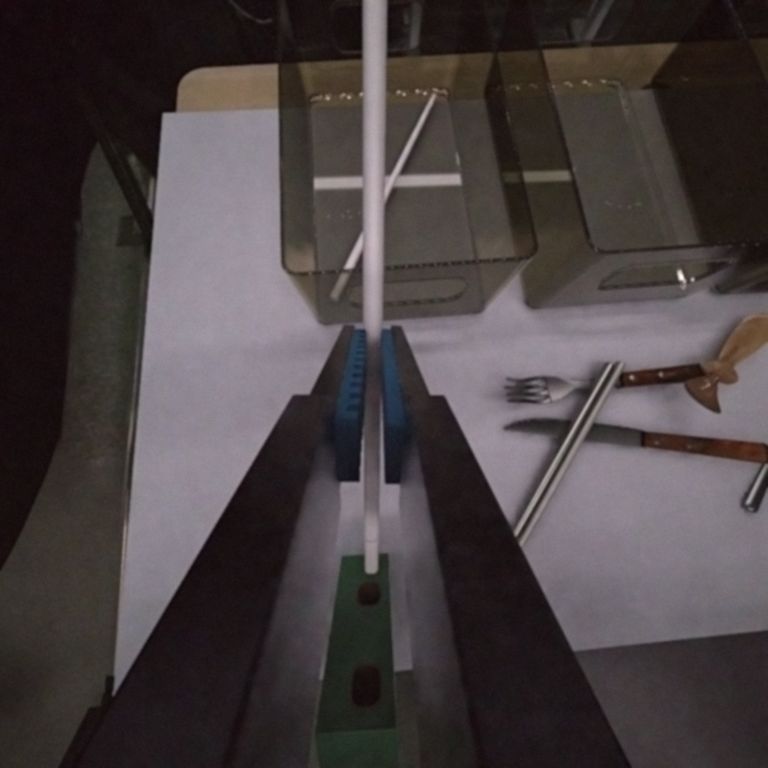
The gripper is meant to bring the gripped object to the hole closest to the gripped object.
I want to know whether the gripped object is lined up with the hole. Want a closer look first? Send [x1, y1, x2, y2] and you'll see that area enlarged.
[300, 490, 430, 620]
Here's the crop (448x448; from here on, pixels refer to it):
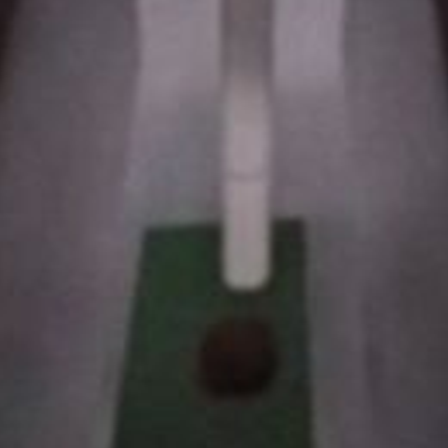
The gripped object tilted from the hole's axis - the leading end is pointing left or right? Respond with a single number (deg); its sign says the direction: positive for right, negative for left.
-3
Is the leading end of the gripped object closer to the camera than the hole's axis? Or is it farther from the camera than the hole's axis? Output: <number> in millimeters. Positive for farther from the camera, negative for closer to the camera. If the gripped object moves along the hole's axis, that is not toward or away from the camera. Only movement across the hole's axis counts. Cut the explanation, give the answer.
+1
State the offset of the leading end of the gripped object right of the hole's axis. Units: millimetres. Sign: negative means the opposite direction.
+2
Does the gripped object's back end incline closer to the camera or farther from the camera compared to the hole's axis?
Closer
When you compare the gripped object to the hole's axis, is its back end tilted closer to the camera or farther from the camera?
Closer
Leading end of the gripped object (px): [245, 266]
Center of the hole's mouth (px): [238, 357]
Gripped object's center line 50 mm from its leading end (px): [247, 35]
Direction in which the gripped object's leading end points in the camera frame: [-0.02, 0.91, 0.42]
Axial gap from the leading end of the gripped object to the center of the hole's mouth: 16 mm
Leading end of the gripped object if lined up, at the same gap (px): [231, 277]
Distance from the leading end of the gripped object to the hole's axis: 3 mm
